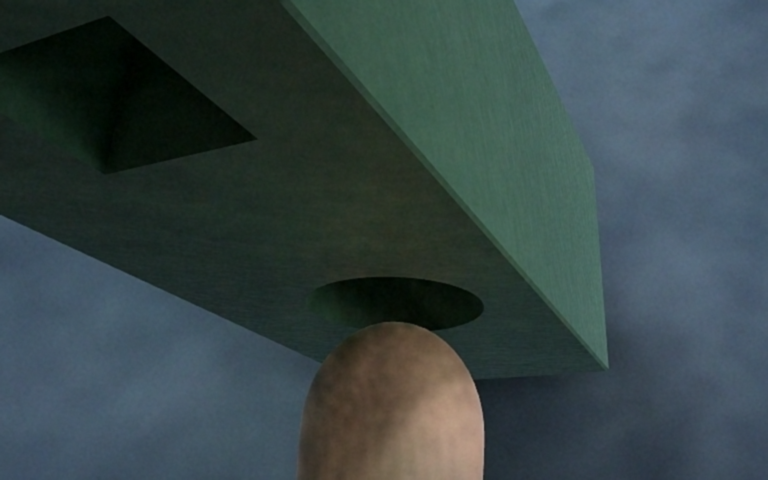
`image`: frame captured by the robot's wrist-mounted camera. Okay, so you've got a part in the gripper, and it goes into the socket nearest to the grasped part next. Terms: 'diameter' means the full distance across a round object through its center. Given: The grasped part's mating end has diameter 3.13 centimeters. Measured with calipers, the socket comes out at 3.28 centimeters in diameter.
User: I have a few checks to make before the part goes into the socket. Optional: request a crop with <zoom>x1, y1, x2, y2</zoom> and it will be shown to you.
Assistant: <zoom>180, 120, 540, 480</zoom>
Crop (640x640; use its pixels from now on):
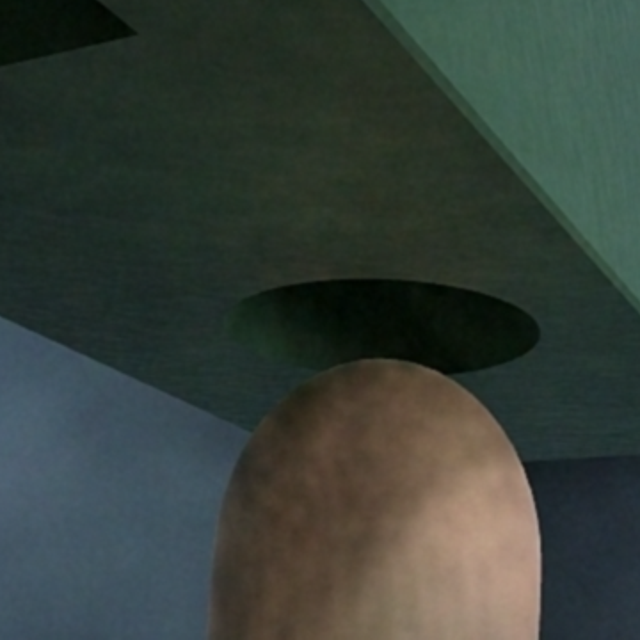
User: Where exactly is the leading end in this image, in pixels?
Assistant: [387, 362]
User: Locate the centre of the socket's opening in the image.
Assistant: [381, 333]
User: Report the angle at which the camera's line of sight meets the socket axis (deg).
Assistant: 72
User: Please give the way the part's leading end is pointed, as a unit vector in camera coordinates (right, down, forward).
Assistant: [0.06, -0.94, 0.33]
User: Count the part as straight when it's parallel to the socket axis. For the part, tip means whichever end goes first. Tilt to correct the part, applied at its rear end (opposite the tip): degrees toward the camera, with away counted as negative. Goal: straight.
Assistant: 4°
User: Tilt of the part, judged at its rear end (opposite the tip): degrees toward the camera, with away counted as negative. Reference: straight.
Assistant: -4°
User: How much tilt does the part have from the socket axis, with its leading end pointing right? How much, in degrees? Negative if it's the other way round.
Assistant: 1
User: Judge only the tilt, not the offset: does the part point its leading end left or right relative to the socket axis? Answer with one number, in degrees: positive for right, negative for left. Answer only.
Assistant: 1
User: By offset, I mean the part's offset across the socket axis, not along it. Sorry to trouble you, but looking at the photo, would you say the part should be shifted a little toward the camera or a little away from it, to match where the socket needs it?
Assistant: away
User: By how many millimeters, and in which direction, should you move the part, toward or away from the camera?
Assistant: 3.4 mm away from the camera
